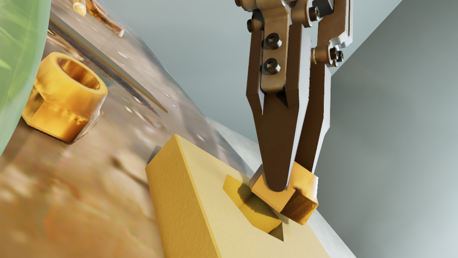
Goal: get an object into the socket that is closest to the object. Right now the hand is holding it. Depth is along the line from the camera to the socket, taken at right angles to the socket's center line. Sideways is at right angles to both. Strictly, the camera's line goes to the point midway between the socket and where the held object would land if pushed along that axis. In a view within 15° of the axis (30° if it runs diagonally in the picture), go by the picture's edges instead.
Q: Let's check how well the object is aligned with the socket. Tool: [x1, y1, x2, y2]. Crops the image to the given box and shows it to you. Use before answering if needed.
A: [190, 88, 360, 258]
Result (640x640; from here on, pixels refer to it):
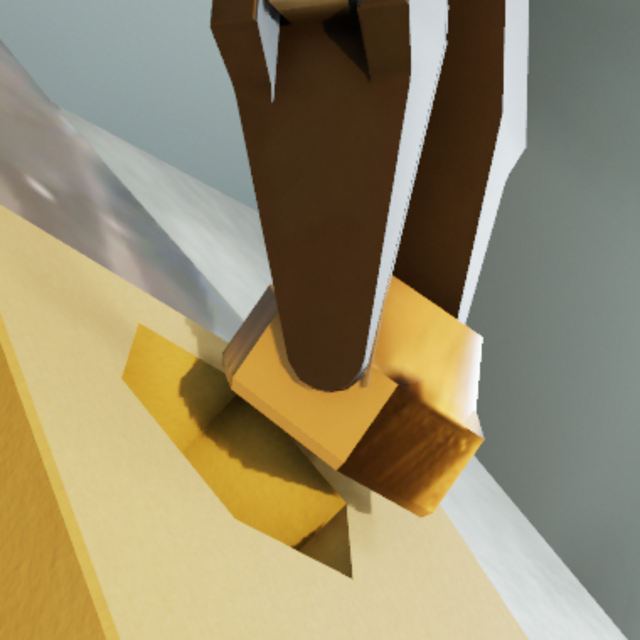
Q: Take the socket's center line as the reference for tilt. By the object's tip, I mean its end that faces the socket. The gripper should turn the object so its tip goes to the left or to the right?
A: So the tip goes to the left.
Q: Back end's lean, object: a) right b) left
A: b
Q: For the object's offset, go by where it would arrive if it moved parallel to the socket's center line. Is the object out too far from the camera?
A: Yes
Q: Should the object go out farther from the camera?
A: No
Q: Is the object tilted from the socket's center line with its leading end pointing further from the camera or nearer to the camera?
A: nearer
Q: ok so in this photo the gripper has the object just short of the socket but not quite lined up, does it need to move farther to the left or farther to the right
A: farther to the left
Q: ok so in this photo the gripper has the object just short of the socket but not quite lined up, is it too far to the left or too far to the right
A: too far to the right
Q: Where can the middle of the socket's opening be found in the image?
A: [240, 444]
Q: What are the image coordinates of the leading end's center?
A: [317, 438]
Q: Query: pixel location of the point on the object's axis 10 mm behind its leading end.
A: [372, 359]
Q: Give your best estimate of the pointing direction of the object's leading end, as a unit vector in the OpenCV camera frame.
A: [-0.57, 0.82, 0.02]
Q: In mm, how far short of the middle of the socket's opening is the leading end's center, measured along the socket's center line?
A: 3.4 mm
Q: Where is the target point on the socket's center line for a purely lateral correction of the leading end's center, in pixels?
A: [263, 420]
